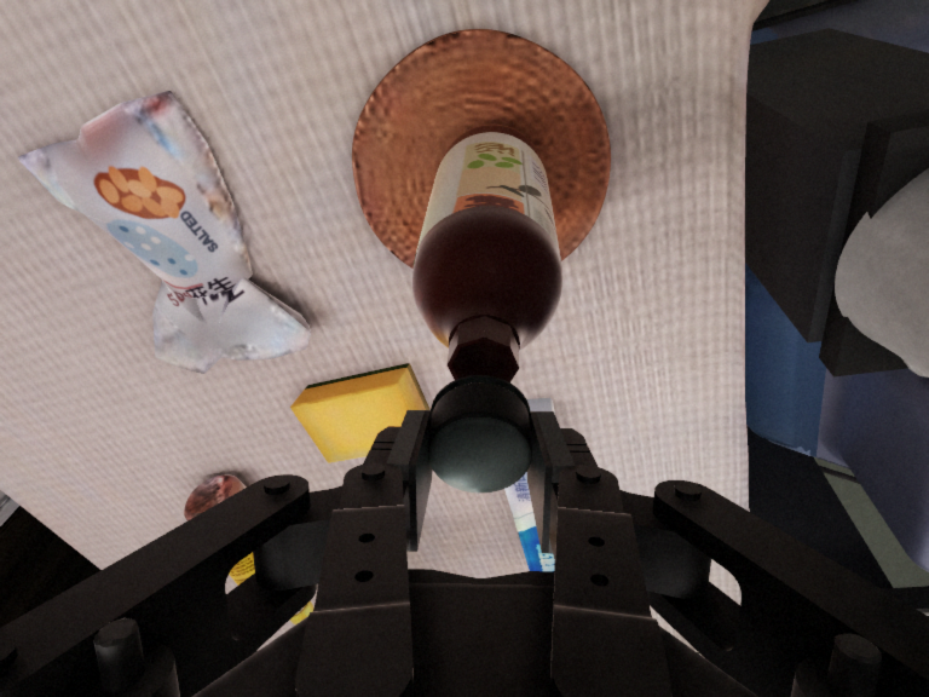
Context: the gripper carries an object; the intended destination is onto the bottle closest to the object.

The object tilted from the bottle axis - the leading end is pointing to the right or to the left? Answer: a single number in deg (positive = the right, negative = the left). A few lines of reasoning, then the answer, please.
Leading end at (480, 416)
10 mm back along its center line: (479, 438)
If it were straight, that would be at (479, 440)
The difference has a component of 0.7 px to the right
At about 3.56 px/mm, that's 0.7 / 3.56 = 0.2 mm
Its tail end leans asin(0.2 / 10) = 1° that way, so its leading end points to the left
Final answer: -1
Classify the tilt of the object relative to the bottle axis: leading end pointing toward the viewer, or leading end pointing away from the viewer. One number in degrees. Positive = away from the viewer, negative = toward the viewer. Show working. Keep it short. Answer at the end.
Leading end at (480, 416)
10 mm back along its center line: (479, 438)
If it were straight, that would be at (479, 440)
The difference has a component of 2.0 px toward the viewer
At about 2.51 px/mm, that's 2.0 / 2.51 = 0.8 mm
Its tail end leans asin(0.8 / 10) = 5° that way, so its leading end points away from the viewer
Final answer: 5
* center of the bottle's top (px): (482, 366)
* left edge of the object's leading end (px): (430, 414)
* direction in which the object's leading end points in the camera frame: [0.03, -0.53, 0.85]
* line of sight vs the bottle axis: 38°
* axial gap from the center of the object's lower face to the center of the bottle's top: 23.5 mm
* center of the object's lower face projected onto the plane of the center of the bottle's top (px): (482, 367)
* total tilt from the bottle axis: 5°
